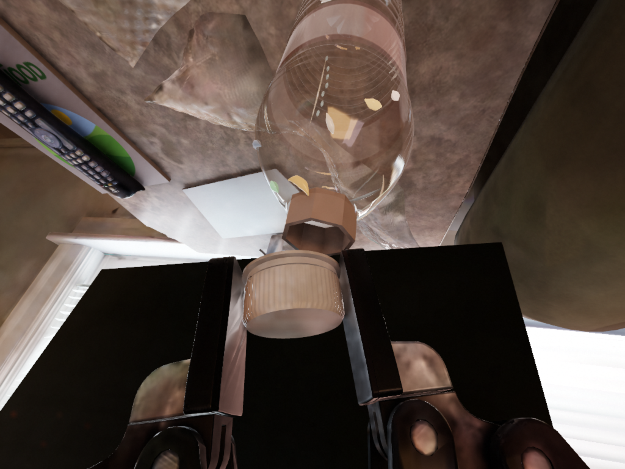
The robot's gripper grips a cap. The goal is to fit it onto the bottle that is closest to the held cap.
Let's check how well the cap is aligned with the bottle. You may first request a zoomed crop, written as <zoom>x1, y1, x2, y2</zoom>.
<zoom>220, 190, 410, 380</zoom>
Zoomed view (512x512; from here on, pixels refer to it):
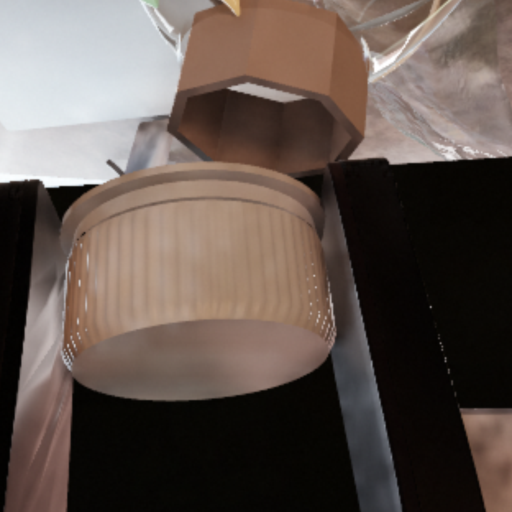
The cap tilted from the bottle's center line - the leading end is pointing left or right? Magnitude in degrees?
Left, 13°
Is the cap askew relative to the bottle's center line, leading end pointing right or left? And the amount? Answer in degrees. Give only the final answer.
Left, 13°
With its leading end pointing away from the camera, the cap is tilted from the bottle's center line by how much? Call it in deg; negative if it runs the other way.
6
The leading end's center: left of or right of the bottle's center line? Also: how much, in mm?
Left, 5.9 mm
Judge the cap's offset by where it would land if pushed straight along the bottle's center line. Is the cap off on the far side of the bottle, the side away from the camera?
Yes
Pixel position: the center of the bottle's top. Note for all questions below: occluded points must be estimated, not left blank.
(262, 134)
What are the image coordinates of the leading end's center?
(195, 230)
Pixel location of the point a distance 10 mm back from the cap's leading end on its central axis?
(199, 313)
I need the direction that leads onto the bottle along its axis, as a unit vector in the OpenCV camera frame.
[0.14, -0.85, 0.52]
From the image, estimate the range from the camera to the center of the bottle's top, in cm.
8.7 cm
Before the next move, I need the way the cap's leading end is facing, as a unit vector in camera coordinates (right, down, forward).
[-0.09, -0.81, 0.58]
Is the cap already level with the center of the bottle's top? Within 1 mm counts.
No
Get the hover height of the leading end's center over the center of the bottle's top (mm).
12.4 mm
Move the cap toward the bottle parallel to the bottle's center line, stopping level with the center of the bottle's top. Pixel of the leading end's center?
(213, 139)
